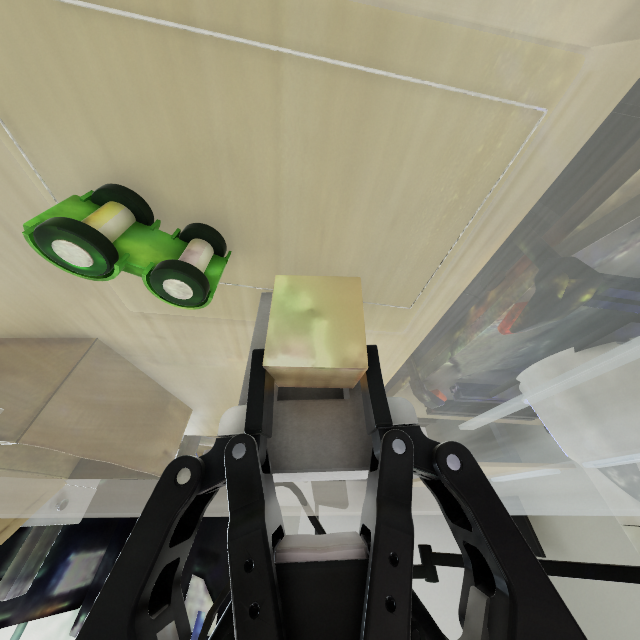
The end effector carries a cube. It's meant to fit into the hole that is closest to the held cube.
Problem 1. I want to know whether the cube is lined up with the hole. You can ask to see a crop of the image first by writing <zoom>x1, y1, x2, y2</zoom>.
<zoom>210, 250, 410, 450</zoom>
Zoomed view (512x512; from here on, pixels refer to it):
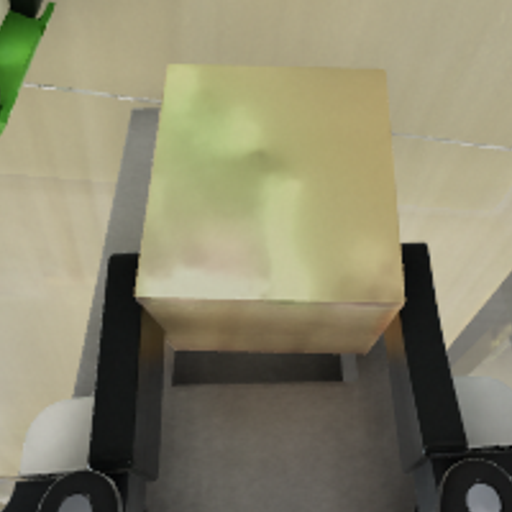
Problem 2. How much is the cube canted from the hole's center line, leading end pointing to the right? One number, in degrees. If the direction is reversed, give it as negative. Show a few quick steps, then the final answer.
Leading end at (273, 253)
30 mm back along its center line: (273, 205)
If it were straight, that would be at (273, 179)
The difference has a component of 0.7 px to the left
At about 4.49 px/mm, that's 0.7 / 4.49 = 0.2 mm
Its tail end leans asin(0.2 / 30) = 0° that way
Final answer: 0
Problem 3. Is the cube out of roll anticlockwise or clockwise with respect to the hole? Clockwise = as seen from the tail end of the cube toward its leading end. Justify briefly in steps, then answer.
Across its leading end, its midline runs from (183, 251) to (362, 255)
Matched to the hole, that would run from (183, 254) to (362, 251)
So it's rolled about 3° clockwise
Final answer: clockwise
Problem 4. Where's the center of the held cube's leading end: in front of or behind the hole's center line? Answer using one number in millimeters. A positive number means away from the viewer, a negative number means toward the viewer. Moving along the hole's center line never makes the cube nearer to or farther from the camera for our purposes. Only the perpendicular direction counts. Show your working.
Leading end at (273, 253), hole at (255, 285)
Gap along the axis ≈ 6.0 mm
Pushed straight in, it lands at (273, 265)
Its miss has a component of 19.7 px away from the viewer
Scale that way ≈ 3.21 px/mm
Offset = 19.7 / 3.21 = 6.1 mm
Final answer: 6.1
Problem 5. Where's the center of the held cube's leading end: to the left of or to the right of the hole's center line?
right
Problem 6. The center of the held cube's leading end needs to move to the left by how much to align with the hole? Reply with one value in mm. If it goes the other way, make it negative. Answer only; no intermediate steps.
4.8
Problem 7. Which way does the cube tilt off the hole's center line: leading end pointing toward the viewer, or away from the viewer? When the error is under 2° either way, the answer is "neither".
away
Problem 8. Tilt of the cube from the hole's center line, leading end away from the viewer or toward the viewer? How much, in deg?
away, 13°
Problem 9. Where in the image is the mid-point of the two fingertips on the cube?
(269, 259)
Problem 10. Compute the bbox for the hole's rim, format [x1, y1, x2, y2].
[151, 205, 358, 386]
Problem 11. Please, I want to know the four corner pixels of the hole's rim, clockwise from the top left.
(172, 208), (337, 205), (358, 381), (151, 386)
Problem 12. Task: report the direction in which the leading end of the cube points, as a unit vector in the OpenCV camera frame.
[-0.01, 0.46, 0.89]
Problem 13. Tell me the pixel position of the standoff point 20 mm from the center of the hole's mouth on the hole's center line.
(253, 242)
